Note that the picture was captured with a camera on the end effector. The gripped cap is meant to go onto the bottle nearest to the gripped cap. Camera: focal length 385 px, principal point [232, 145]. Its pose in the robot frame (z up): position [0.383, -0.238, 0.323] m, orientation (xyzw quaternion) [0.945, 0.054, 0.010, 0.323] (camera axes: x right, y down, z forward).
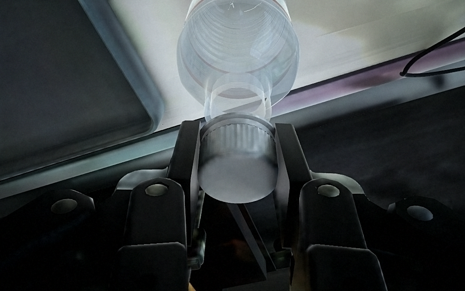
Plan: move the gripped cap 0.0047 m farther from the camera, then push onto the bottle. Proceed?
Not yet. Swing the gripped cap's back end 8° closer to the camera, pivoting on its leading end. Then make that move, and slide it straight on.

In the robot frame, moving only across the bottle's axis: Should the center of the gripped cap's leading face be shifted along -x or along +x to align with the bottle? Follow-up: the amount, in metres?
0.0003 m +x

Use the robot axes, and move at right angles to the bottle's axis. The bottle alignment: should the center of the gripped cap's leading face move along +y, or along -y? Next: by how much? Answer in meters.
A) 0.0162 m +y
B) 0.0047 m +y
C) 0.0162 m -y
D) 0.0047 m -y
D

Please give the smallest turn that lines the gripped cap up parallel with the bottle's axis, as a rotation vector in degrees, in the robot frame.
[-8, -2, 0]

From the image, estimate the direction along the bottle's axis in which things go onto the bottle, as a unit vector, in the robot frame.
[0.00, 0.00, -1.00]

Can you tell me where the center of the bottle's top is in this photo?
[237, 112]

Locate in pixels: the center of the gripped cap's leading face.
[238, 142]

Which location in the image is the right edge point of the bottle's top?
[265, 112]

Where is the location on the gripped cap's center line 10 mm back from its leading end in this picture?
[238, 164]

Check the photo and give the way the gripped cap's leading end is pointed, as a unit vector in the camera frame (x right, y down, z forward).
[0.00, -0.71, 0.70]

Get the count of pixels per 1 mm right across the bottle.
2.5

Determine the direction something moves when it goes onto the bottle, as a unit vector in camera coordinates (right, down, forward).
[0.02, -0.61, 0.79]

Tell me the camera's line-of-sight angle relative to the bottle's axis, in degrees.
33

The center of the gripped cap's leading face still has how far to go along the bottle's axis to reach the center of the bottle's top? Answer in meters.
0.0259 m

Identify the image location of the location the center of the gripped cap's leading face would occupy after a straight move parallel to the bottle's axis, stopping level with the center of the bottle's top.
[238, 101]
